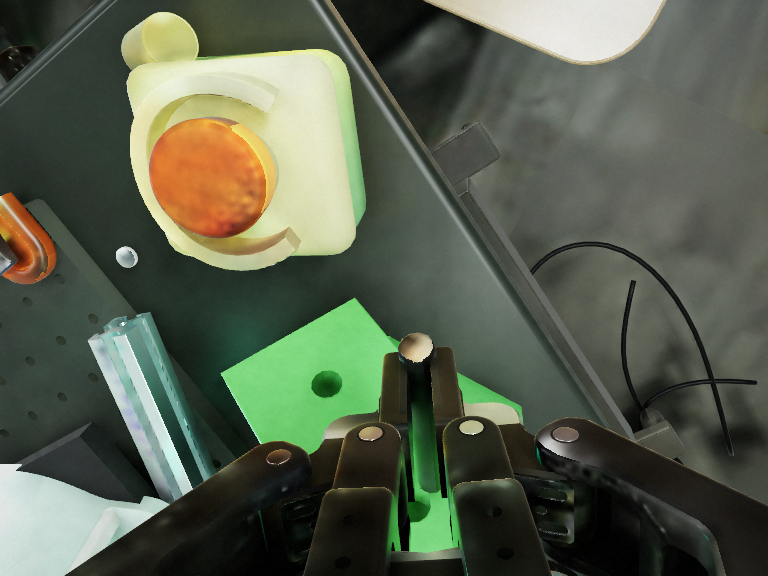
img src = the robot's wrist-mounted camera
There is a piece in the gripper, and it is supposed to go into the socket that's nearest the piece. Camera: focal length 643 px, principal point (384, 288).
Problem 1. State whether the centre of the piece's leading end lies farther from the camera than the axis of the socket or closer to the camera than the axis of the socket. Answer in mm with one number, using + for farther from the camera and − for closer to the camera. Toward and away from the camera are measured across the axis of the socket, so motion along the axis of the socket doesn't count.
5
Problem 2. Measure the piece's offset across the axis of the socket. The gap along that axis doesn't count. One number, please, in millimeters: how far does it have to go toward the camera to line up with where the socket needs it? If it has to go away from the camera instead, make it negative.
+5 mm
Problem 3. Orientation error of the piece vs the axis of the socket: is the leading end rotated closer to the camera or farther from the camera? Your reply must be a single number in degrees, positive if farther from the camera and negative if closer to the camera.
1
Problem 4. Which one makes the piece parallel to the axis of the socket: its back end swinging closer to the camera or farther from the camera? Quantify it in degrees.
farther, 1 deg
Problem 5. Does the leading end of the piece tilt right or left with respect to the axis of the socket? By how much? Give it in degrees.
right, 1 deg
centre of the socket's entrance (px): (412, 504)
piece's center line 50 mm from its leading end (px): (423, 417)
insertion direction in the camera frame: [0.10, 0.64, 0.76]
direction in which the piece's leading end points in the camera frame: [0.11, 0.62, 0.77]
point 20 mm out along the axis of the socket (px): (408, 482)
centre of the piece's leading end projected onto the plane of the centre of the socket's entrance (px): (432, 488)
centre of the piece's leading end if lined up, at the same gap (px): (411, 498)
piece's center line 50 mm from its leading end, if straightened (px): (425, 415)
